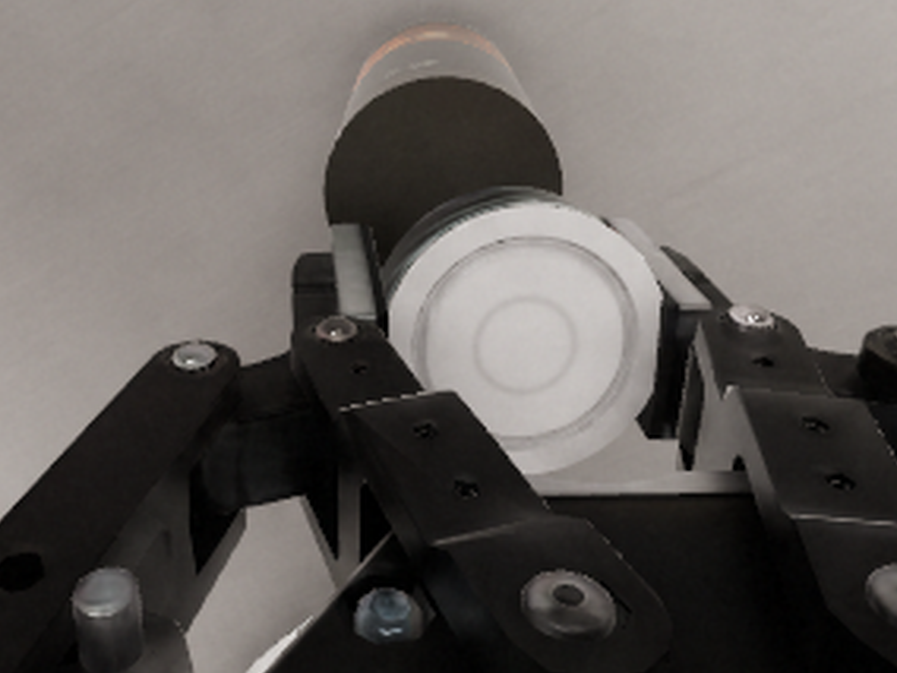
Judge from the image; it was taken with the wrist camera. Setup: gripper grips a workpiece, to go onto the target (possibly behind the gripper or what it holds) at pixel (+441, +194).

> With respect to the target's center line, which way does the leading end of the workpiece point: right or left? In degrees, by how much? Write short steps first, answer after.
Leading end at x=503, y=315
10 mm back along its center line: x=520, y=338
If it were straight, that would be at x=508, y=342
The difference has a component of 11.9 px right
At about 7.13 px/mm, that's 11.9 / 7.13 = 1.7 mm
Its tail end leans asin(1.7 / 10) = 10° that way, so its leading end points left
=> 10° left
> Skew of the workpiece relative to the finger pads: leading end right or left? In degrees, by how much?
1° left
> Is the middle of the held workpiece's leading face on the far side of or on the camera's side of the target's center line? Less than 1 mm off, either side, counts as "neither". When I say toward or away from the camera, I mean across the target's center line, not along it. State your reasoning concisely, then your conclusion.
Leading end at x=503, y=315, target at x=441, y=194
Gap along the axis ≈ 20.0 mm
Pushed straight on, it lands at x=493, y=269
Its miss has a component of 80.8 px away from the camera
Scale that way ≈ 5.53 px/mm
Offset = 80.8 / 5.53 = 14.6 mm
=> far side
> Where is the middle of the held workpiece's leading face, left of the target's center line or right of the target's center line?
right
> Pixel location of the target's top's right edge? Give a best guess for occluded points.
x=563, y=177
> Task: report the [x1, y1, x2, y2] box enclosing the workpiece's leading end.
[372, 186, 633, 435]
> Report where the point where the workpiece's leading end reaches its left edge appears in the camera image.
x=373, y=338
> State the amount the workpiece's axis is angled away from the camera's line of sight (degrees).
24
